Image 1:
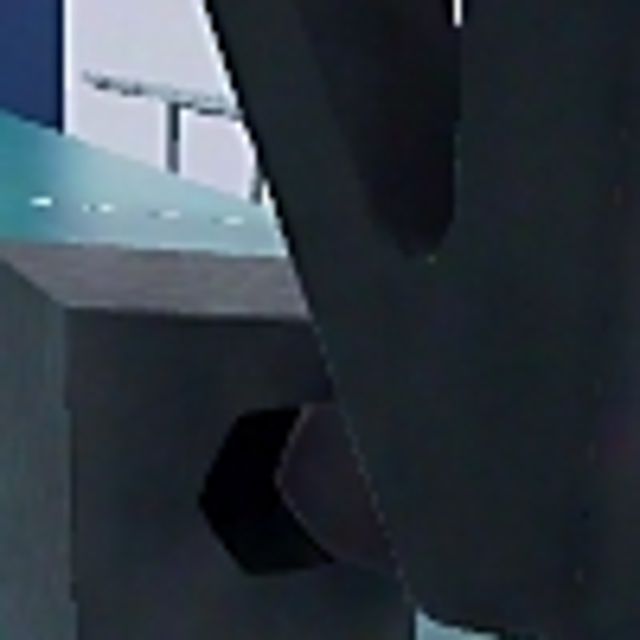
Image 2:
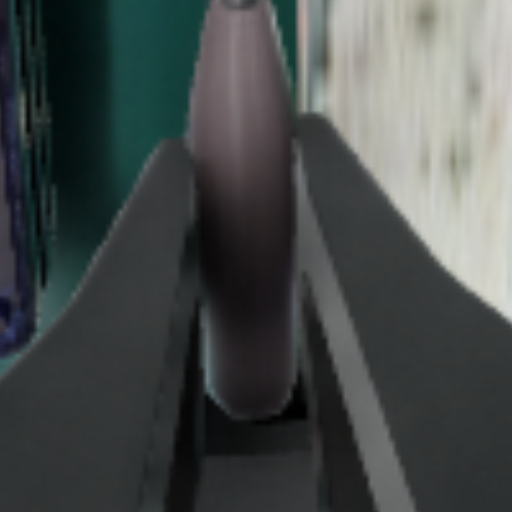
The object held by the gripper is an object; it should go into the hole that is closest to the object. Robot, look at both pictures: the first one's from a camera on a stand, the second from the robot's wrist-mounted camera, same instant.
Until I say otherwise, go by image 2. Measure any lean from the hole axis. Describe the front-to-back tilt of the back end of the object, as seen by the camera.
Leaning toward the camera

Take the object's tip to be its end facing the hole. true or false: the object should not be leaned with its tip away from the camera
true

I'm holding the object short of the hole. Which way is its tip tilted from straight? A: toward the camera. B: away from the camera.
B

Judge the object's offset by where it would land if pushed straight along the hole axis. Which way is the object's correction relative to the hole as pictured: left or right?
Right

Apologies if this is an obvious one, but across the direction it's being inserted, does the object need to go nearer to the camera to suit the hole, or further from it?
further
